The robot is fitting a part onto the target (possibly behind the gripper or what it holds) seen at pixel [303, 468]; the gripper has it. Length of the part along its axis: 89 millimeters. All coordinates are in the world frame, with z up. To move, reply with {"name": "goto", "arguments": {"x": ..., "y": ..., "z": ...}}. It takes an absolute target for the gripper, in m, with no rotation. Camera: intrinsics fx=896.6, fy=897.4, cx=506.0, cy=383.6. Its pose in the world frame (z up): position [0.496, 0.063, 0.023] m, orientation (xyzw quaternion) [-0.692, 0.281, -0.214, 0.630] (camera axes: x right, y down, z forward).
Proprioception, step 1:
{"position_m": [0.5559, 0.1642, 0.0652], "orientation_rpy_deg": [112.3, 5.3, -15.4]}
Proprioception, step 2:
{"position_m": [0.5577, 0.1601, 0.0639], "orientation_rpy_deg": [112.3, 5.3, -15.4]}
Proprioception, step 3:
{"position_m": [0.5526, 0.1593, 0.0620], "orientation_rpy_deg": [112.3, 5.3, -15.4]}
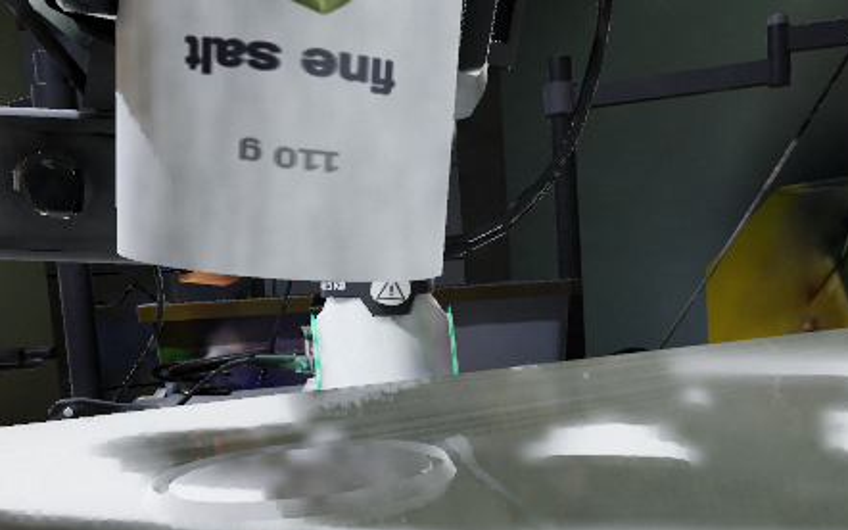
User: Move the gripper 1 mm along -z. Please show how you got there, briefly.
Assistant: Now at [0.5526, 0.1593, 0.0620]
Move by [0.0000, 0.0000, -0.0010]
x: 0.5526 + 0.0000 = 0.5526
y: 0.1593 + 0.0000 = 0.1593
z: 0.0620 - 0.0010 = 0.0610
Answer: {"name": "goto", "arguments": {"x": 0.5526, "y": 0.1593, "z": 0.0610}}
